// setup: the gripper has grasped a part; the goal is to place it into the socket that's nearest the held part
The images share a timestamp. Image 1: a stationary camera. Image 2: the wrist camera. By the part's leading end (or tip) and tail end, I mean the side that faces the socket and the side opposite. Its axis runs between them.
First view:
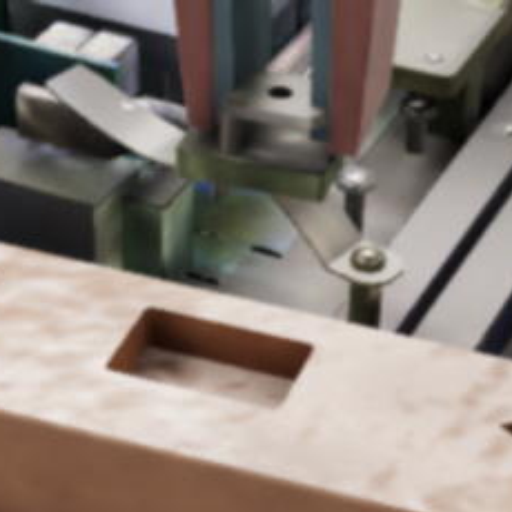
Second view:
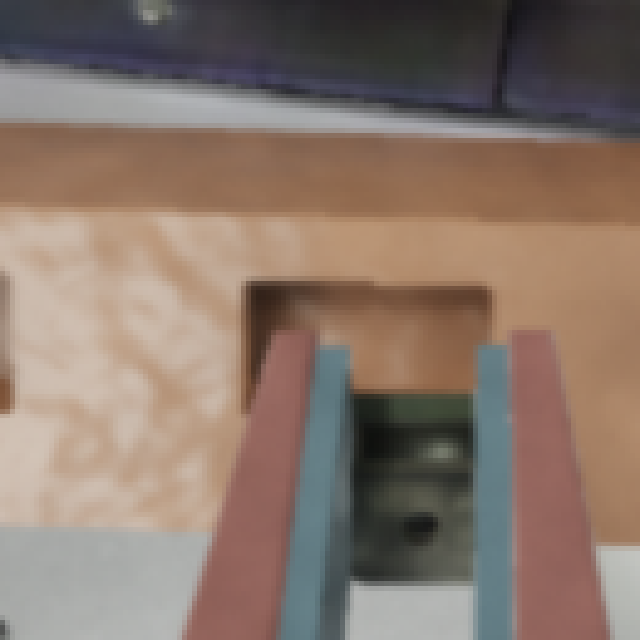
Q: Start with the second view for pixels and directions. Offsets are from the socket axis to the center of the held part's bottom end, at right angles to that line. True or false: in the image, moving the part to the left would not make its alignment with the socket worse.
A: True
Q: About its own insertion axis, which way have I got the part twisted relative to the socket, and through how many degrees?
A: Counterclockwise, through 3 degrees.
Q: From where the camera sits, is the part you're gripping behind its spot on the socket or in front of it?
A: In front
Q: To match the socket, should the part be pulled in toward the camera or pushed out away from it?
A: Pushed out
